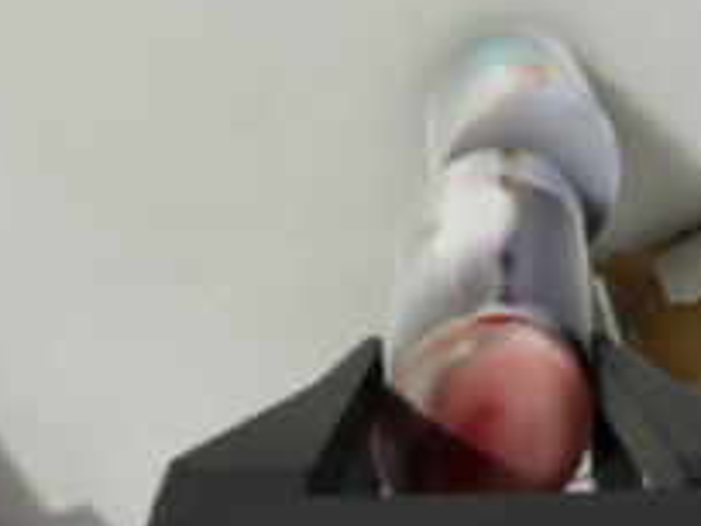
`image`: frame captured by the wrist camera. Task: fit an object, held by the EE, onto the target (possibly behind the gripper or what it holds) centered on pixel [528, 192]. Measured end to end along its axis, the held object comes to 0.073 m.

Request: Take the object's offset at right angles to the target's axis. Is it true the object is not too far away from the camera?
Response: No
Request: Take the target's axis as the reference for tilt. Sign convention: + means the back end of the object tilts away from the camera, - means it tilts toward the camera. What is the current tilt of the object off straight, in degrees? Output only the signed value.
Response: -3
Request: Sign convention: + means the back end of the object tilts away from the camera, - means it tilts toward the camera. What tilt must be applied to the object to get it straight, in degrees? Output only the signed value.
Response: +3
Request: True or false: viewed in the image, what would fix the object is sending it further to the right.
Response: True
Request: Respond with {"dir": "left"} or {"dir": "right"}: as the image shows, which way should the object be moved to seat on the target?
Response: {"dir": "right"}
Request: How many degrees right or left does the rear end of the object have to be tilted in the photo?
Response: 5° right.
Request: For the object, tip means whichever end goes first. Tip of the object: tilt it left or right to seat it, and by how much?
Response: Left by 5°
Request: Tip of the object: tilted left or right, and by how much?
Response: Right by 5°
